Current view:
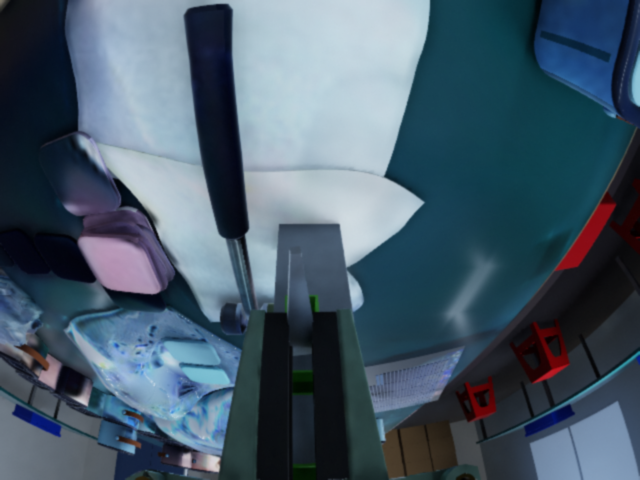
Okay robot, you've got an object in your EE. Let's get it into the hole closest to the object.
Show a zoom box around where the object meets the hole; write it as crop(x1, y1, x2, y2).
crop(240, 290, 360, 410)
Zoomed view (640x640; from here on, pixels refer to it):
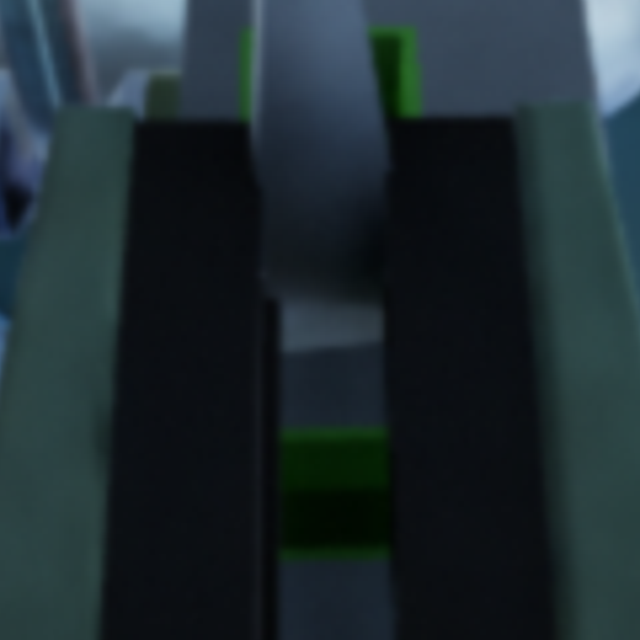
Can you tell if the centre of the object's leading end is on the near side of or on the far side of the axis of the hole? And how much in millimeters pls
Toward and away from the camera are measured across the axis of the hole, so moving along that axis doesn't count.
5 mm to the far side
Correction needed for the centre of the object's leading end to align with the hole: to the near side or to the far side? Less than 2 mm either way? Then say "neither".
near side
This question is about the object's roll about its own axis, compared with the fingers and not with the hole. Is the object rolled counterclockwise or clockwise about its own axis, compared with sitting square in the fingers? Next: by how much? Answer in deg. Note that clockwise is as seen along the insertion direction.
6 degrees counterclockwise
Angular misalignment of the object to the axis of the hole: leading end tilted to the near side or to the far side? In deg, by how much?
6 degrees to the far side
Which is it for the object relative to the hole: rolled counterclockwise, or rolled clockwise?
counterclockwise
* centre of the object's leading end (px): (334, 322)
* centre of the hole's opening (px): (340, 493)
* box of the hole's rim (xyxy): [253, 437, 430, 549]
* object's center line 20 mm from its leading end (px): (325, 213)
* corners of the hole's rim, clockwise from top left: (253, 440), (424, 437), (430, 545), (253, 549)
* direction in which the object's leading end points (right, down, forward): [-0.02, 0.66, 0.75]
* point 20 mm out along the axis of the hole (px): (338, 405)
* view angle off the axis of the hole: 19 degrees
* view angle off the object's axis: 20 degrees
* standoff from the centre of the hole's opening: 24 mm
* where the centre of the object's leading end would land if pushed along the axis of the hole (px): (337, 441)
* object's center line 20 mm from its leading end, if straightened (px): (331, 186)
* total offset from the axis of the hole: 5 mm
